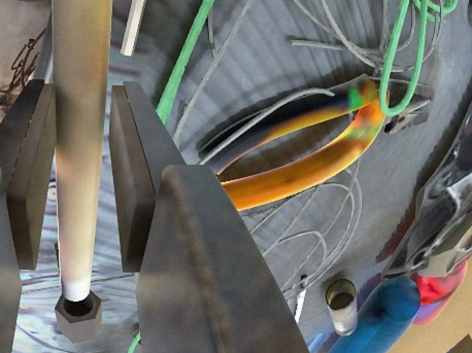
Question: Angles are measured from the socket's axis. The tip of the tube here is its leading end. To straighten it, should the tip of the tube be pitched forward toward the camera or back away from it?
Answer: The tip should be pitched forward toward the camera.
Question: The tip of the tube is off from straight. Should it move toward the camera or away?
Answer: toward
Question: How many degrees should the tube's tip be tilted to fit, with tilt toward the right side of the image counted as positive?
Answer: 3°
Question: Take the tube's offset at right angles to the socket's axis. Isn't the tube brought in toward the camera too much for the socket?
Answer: No
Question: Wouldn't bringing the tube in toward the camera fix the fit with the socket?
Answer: Yes
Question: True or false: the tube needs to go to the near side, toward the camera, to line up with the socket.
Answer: True
